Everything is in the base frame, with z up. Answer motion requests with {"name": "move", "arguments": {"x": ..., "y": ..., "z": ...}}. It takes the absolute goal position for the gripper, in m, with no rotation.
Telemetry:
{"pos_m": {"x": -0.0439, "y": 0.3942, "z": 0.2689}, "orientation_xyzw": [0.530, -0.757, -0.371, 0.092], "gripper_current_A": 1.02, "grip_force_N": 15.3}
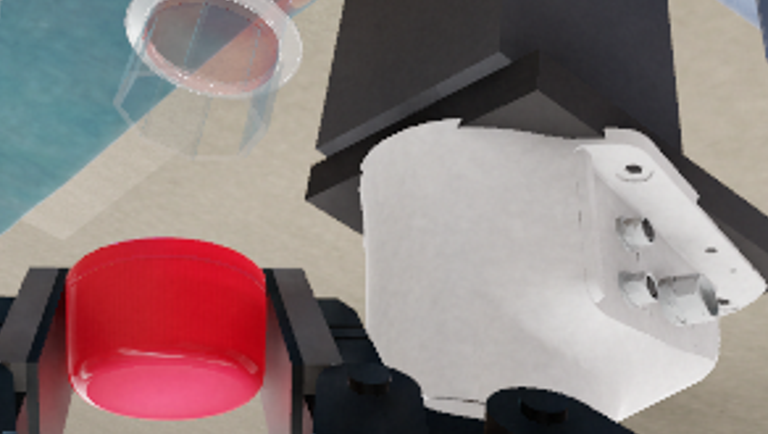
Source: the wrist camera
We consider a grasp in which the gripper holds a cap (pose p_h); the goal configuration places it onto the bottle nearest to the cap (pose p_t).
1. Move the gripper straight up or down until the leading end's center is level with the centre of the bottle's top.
{"name": "move", "arguments": {"x": -0.0439, "y": 0.3942, "z": 0.2454}}
